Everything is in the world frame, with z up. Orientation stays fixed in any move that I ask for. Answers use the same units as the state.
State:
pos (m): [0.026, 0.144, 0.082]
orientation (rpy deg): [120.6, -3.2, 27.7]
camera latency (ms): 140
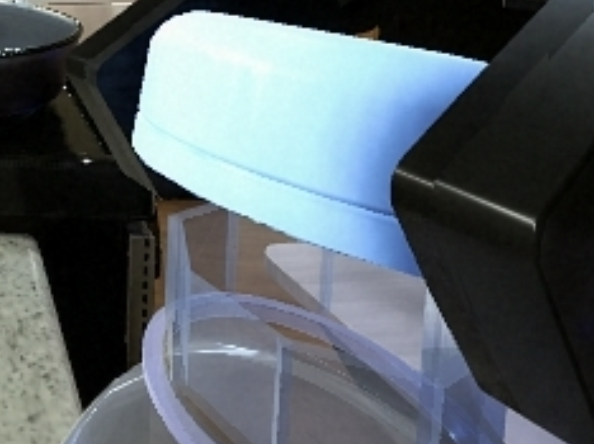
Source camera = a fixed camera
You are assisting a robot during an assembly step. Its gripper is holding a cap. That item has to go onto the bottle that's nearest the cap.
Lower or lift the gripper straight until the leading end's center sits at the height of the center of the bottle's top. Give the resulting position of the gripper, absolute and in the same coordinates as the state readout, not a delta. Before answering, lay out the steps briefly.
Now at [0.026, 0.144, 0.082]
Move by [0.000, 0.000, -0.007]
x: 0.026 + 0.000 = 0.026
y: 0.144 + 0.000 = 0.144
z: 0.082 - 0.007 = 0.075
So: [0.026, 0.144, 0.075]
